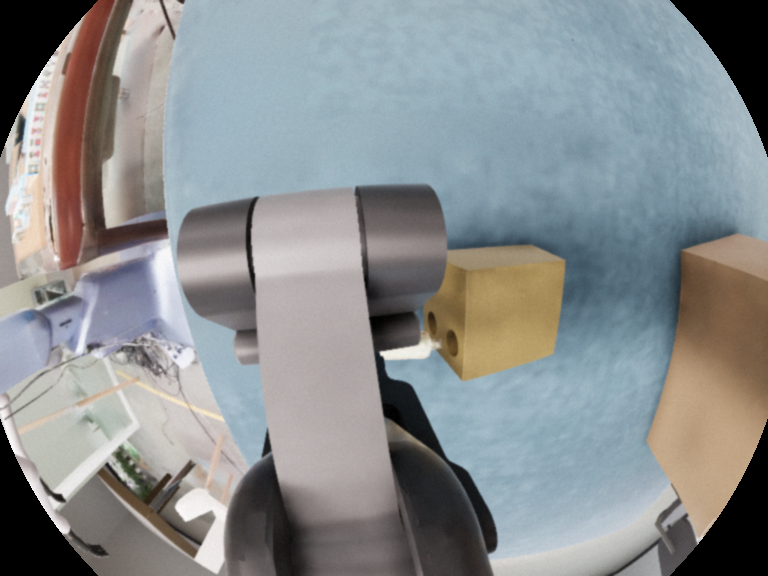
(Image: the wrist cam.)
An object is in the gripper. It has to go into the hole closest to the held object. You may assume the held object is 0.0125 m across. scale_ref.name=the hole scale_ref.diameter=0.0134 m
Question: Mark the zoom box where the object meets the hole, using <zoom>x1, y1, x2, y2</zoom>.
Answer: <zoom>400, 290, 500, 390</zoom>
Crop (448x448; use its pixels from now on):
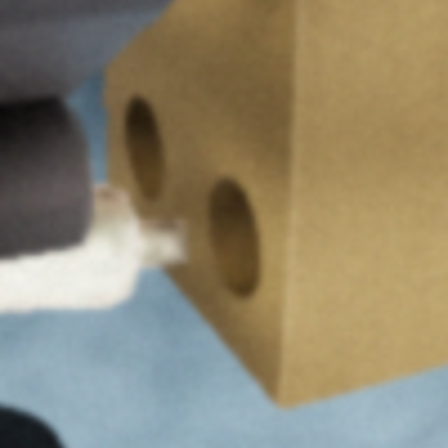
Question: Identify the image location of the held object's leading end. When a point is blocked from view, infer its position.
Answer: x=184, y=241
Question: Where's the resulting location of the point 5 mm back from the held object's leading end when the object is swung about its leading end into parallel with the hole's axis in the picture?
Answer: x=138, y=250
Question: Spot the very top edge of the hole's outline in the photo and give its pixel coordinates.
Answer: x=222, y=176
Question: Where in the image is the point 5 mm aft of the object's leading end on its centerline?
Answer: x=136, y=244
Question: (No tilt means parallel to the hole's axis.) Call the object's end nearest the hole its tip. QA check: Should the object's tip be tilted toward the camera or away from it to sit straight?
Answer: The tip should be tilted 12.9° away from the camera.
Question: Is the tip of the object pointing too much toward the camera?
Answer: Yes
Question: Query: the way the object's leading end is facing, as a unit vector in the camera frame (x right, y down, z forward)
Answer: [1.00, -0.04, -0.07]
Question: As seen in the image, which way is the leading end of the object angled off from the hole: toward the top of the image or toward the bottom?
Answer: bottom
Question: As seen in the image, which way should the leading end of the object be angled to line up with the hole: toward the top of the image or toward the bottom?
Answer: top
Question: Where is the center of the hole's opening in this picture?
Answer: x=234, y=238
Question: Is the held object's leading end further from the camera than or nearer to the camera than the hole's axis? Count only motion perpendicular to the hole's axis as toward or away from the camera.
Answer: nearer
